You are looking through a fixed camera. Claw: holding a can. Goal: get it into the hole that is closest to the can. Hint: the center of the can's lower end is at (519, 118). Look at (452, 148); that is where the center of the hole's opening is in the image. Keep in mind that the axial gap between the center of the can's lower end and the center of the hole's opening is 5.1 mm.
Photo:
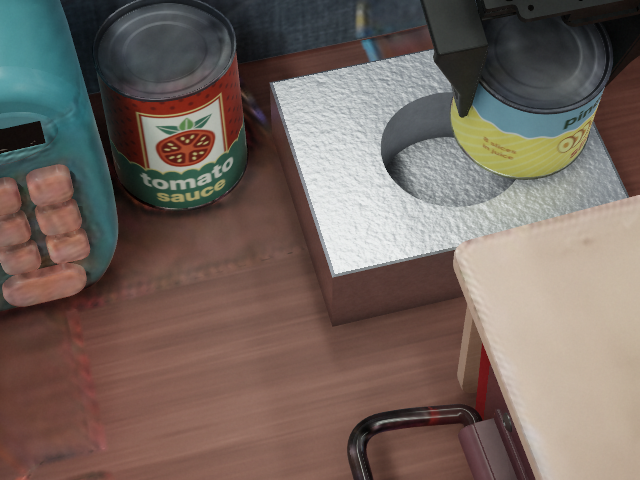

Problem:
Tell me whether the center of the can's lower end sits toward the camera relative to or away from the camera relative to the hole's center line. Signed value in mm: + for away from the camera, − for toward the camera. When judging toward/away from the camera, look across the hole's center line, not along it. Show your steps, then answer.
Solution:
Leading end at (519, 118), hole at (452, 148)
Gap along the axis ≈ 5.1 mm
Pushed straight in, it lands at (518, 125)
Its miss has a component of 30.1 px away from the camera
Scale that way ≈ 1.71 px/mm
Offset = 30.1 / 1.71 = 17.6 mm
Answer: 17.6
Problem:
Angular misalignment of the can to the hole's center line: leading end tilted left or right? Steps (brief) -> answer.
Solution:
Leading end at (519, 118)
50 mm back along its center line: (536, 56)
If it were straight, that would be at (531, 45)
The difference has a component of 6.5 px right
At about 2.35 px/mm, that's 6.5 / 2.35 = 2.8 mm
Its top leans asin(2.8 / 50) = 3° that way, so its leading end points left
Answer: Left
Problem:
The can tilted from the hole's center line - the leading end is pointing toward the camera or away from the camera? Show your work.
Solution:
Leading end at (519, 118)
50 mm back along its center line: (536, 56)
If it were straight, that would be at (531, 45)
The difference has a component of 9.8 px toward the camera
At about 1.75 px/mm, that's 9.8 / 1.75 = 5.6 mm
Its top leans asin(5.6 / 50) = 6° that way, so its leading end points away from the camera
Answer: Away
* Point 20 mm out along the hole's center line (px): (455, 120)
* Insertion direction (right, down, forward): [0.01, 0.56, 0.83]
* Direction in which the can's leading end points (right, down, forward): [-0.03, 0.46, 0.89]
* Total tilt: 7°
